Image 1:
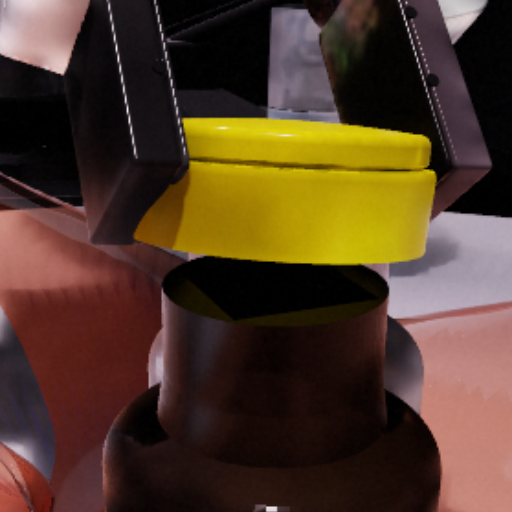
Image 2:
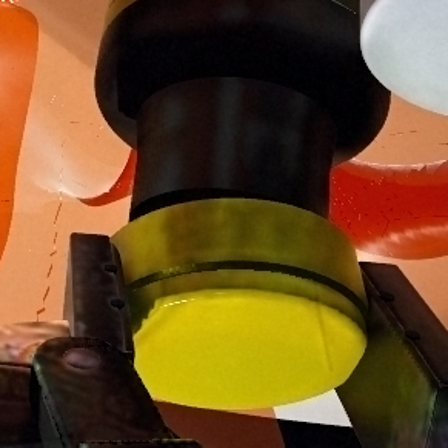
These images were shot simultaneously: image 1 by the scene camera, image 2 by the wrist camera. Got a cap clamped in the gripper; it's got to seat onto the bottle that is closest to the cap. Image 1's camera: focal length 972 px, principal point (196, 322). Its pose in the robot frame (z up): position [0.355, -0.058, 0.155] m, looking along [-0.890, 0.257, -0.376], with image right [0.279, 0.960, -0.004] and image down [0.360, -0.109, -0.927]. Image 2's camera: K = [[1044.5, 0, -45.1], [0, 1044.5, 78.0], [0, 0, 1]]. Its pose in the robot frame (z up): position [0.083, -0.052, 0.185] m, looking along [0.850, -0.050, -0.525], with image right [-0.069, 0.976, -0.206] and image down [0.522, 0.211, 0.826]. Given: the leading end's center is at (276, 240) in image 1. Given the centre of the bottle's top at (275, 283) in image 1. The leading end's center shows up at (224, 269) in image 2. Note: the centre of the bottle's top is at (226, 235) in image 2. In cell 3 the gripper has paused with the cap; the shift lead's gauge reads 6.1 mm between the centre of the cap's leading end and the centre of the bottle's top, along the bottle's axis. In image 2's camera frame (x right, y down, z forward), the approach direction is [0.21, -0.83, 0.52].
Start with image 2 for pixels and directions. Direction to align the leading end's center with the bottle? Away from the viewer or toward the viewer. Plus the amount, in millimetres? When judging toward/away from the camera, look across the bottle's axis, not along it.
away, 0.2 mm

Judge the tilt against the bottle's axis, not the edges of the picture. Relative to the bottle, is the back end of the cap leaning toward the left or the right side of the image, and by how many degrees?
Toward the right side, 8 degrees

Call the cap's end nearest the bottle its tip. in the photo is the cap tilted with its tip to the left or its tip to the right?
left

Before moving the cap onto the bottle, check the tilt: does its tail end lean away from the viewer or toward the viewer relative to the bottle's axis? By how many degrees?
toward, 7°

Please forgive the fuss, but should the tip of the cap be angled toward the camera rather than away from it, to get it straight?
Yes
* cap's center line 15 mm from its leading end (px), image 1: (284, 128)
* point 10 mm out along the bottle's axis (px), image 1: (277, 213)
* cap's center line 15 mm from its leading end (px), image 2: (232, 357)
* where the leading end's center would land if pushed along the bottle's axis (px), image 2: (227, 234)
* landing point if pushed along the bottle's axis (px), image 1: (275, 282)
